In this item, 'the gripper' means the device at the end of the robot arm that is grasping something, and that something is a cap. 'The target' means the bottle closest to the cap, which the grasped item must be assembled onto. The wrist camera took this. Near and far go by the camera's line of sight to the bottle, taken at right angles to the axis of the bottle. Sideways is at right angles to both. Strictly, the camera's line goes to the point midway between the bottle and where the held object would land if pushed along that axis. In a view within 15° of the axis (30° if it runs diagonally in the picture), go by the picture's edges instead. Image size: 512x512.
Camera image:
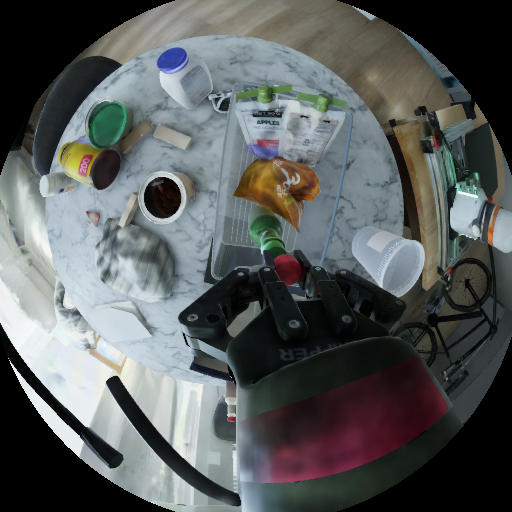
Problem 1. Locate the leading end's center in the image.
(284, 266)
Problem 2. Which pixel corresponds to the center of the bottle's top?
(276, 256)
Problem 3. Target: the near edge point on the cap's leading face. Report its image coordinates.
(279, 254)
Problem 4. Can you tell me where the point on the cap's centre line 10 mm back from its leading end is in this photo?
(286, 272)
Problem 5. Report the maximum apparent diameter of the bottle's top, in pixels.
22 px
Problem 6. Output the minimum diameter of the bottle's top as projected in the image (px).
20 px
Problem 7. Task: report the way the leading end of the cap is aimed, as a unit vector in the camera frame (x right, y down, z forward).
[-0.07, -0.41, 0.91]
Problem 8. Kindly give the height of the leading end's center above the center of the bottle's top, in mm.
19.3 mm
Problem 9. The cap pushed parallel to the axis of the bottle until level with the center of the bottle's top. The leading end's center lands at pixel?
(280, 257)
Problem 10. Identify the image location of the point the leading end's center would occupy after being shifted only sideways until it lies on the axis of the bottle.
(279, 266)
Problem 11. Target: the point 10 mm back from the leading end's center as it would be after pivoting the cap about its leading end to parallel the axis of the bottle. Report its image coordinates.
(286, 272)
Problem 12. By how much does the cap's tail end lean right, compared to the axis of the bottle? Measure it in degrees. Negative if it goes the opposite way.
0
